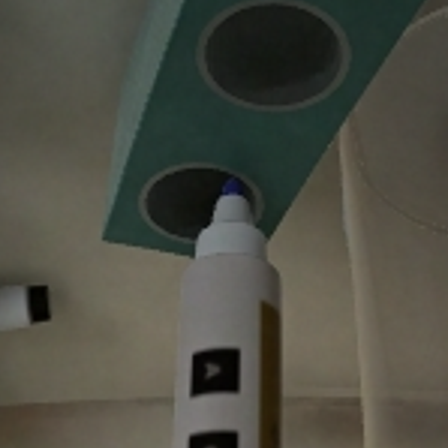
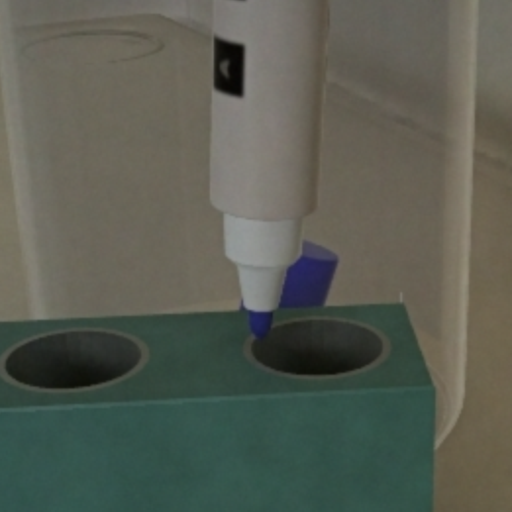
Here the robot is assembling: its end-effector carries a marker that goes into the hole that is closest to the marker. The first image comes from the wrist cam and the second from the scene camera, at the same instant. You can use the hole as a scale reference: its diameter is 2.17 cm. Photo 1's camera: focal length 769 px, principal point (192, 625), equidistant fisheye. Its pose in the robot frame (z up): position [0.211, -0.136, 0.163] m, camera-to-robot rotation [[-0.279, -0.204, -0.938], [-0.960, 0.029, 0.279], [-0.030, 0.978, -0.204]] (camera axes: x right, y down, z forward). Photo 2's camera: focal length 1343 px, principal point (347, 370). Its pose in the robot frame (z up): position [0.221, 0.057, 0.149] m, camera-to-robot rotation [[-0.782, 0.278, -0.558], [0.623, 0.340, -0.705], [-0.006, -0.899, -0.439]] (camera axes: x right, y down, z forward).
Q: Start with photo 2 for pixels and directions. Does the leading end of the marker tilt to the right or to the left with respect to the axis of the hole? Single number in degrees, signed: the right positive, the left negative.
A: -4

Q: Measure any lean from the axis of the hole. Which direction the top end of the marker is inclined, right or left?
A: It is inclined to the right.

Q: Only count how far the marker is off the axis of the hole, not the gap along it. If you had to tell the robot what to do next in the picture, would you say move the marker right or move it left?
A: I'd say move it right.

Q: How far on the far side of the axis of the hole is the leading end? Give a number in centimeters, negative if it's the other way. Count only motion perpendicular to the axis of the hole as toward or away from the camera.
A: 0.30

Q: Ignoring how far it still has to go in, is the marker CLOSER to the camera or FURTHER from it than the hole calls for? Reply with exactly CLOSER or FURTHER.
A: FURTHER

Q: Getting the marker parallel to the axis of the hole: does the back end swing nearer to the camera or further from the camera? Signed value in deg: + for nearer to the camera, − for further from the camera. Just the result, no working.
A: 1
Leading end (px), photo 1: (233, 180)
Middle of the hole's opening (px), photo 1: (200, 205)
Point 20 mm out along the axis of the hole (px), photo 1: (198, 283)
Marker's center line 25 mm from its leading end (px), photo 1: (231, 287)
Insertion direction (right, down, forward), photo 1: [0.03, -0.98, 0.20]
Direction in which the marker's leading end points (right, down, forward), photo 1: [0.04, -0.99, 0.14]
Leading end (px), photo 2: (259, 338)
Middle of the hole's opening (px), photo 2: (317, 346)
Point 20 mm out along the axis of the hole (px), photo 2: (315, 231)
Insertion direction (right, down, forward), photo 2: [0.01, 0.90, 0.44]
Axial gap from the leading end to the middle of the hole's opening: 0.04 cm
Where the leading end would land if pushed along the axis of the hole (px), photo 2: (259, 340)
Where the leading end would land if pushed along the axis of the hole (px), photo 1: (233, 179)
